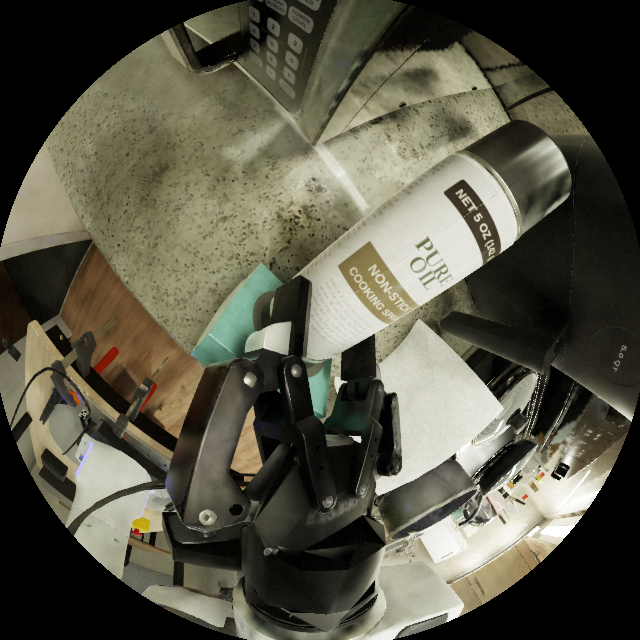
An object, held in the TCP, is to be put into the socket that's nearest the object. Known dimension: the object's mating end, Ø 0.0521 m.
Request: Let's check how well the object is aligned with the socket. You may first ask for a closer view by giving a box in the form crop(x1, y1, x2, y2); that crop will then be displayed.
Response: crop(130, 90, 510, 470)
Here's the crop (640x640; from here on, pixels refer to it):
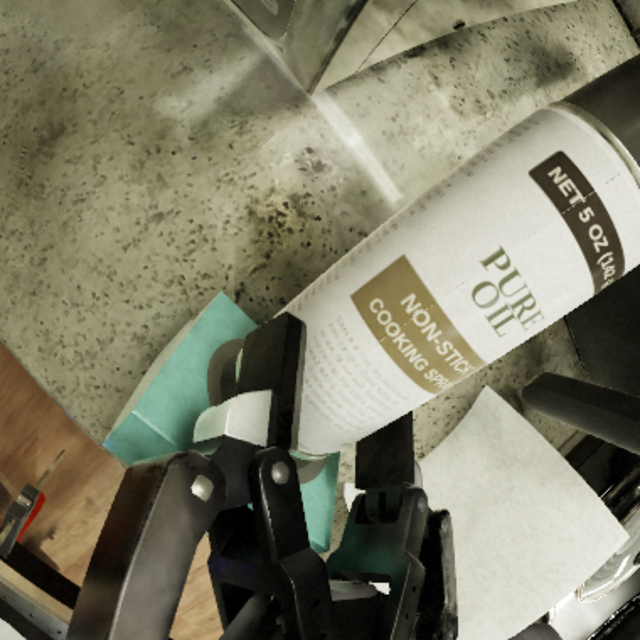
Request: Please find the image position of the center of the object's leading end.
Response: (291, 396)
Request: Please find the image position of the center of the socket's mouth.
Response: (274, 407)
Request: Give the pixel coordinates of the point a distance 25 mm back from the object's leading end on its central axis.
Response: (341, 361)
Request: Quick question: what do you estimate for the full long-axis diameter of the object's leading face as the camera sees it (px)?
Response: 138
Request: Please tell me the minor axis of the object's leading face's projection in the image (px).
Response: 80
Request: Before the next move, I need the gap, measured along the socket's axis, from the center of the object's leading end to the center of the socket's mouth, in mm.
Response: 14.2
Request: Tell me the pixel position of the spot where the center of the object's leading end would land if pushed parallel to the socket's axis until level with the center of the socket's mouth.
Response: (265, 413)
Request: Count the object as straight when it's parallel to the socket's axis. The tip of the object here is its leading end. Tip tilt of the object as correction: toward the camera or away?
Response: As correction, the tip should be tilted 2° toward the camera.
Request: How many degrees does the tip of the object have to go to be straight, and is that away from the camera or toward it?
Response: 2°, toward the camera
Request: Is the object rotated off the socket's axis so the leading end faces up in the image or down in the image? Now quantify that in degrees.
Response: 2° down
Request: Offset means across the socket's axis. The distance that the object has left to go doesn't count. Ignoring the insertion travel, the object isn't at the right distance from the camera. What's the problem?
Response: It's too close to the camera.
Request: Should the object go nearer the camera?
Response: No
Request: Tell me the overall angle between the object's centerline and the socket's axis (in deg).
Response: 2
